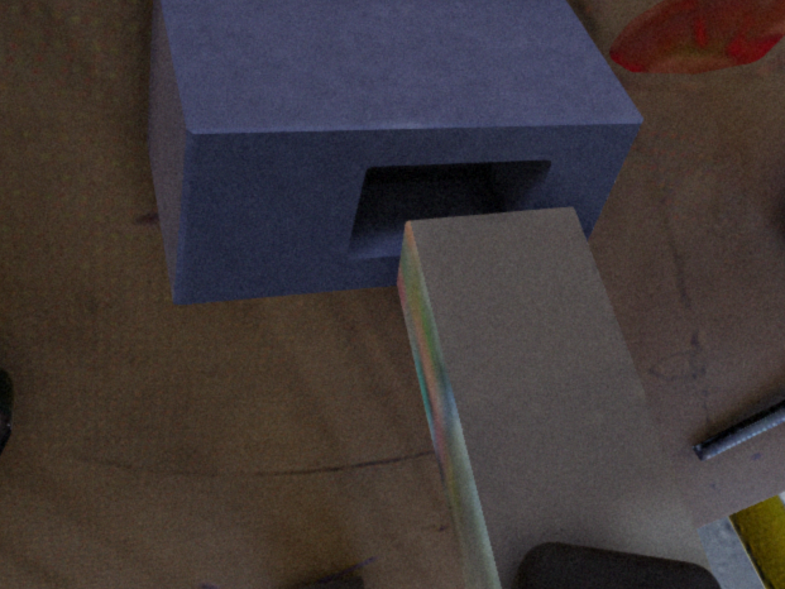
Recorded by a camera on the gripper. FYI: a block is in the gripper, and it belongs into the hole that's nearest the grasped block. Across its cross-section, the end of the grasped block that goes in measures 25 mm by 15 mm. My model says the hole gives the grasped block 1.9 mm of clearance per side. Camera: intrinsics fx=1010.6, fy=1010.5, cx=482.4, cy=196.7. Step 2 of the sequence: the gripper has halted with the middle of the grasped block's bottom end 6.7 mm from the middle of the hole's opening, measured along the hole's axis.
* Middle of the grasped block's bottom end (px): (483, 244)
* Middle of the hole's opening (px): (449, 209)
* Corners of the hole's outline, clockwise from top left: (367, 166), (553, 159), (518, 246), (344, 259)
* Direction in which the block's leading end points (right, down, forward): [-0.23, -0.76, 0.61]
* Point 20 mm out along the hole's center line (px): (493, 313)
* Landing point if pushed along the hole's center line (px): (469, 211)
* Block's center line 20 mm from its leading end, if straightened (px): (531, 353)

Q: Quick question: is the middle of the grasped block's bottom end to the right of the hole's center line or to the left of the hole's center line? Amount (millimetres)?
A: 3 mm right

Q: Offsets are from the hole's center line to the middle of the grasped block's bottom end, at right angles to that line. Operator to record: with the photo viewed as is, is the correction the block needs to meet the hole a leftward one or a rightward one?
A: Leftward

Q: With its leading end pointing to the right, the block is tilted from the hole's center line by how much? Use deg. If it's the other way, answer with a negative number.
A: +6

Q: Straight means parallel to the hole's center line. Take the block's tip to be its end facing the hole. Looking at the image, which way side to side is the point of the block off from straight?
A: Right

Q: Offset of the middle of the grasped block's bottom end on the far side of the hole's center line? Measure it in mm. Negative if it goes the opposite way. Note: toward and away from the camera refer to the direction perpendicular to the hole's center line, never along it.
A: +2

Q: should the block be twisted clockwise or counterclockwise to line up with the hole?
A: clockwise
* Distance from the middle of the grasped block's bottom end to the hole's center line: 4 mm
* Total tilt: 7 degrees
